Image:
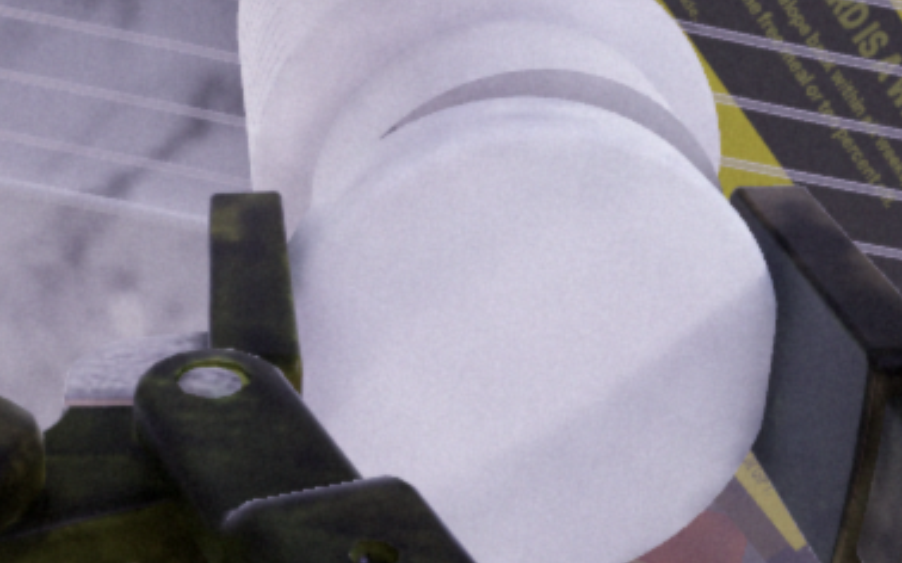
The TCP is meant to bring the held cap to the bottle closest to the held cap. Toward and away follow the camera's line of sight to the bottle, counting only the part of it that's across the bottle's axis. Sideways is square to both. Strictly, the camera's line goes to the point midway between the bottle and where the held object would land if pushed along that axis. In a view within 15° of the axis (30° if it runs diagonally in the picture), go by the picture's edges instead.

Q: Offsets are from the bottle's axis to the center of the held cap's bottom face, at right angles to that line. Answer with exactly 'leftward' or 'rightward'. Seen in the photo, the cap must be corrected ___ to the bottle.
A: rightward
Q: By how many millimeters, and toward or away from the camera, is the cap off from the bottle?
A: 2.3 mm away from the camera.
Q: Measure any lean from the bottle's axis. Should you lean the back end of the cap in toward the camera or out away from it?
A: away
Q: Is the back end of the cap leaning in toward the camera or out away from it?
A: toward
